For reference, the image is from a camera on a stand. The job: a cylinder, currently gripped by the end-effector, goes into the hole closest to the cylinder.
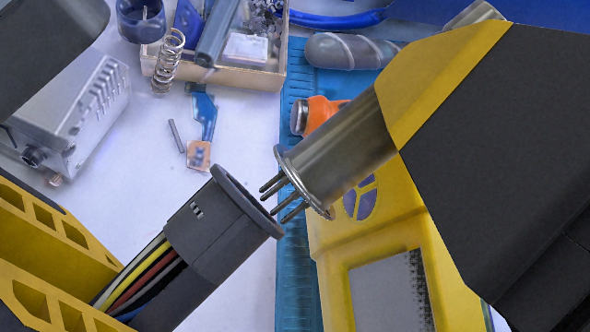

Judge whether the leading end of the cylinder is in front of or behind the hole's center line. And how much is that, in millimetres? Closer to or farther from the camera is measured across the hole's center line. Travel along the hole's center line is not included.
Hard to tell from this view: probably between 1.0 mm in front and 18.0 mm behind. I'd look again from closer, or from another side.

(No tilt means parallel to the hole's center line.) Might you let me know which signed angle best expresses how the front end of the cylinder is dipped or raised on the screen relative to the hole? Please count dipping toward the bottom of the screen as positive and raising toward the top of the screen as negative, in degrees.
-5.7°

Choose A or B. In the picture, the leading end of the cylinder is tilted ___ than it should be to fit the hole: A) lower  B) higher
B

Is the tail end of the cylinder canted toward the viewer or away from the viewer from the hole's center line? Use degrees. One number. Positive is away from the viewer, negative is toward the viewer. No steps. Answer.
-12.7

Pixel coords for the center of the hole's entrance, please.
(250, 198)

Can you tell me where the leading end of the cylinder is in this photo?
(271, 207)

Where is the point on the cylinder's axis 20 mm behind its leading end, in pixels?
(322, 168)

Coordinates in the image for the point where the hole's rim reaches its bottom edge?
(275, 224)

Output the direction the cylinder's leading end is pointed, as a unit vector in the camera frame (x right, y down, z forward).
[-0.77, 0.61, 0.19]

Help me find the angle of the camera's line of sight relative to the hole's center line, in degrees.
86.2

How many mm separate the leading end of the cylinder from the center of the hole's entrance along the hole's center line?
2.4 mm

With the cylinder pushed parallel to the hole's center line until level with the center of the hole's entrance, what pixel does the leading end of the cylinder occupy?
(266, 213)

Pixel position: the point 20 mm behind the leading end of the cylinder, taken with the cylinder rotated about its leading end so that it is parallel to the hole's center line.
(318, 162)

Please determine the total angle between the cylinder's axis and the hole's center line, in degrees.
13.9
